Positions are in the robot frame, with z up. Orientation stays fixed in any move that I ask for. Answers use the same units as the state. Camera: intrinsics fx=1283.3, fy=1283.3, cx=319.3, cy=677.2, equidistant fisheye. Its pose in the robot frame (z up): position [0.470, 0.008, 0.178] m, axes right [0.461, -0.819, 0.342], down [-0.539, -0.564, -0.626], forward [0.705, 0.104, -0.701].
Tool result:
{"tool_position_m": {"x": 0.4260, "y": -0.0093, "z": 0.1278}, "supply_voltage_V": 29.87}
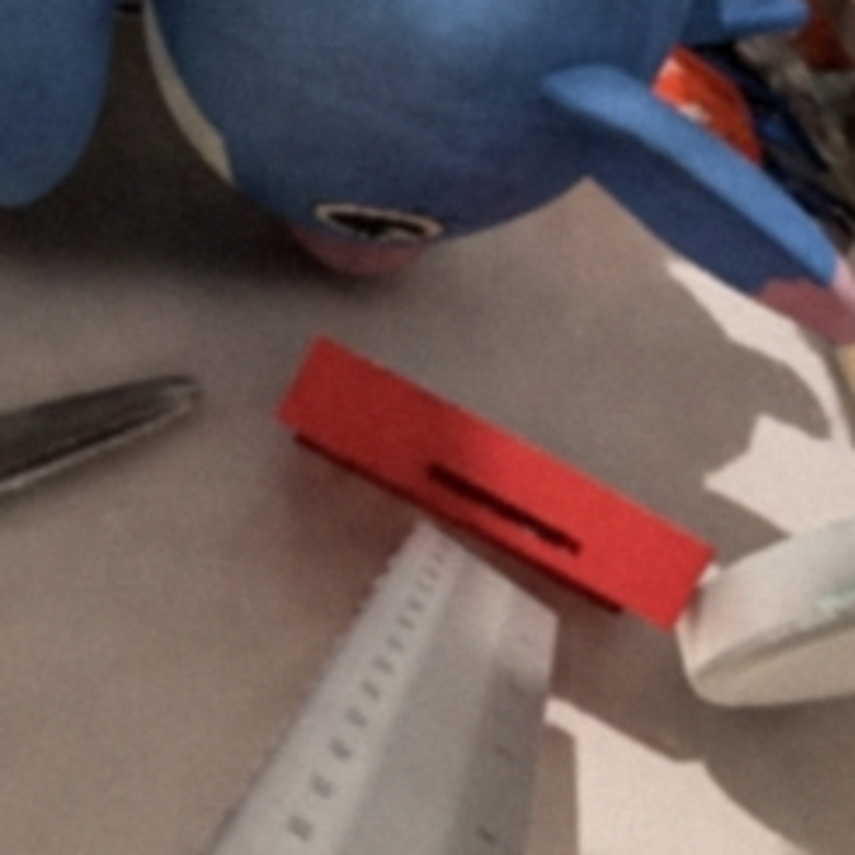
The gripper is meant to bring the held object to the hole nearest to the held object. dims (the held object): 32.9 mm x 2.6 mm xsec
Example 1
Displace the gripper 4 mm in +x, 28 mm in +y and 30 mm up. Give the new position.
{"x": 0.4300, "y": 0.0187, "z": 0.1578}
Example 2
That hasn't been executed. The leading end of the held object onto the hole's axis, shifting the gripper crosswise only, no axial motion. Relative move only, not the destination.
{"x": 0.0061, "y": 0.0035, "z": 0.0101}
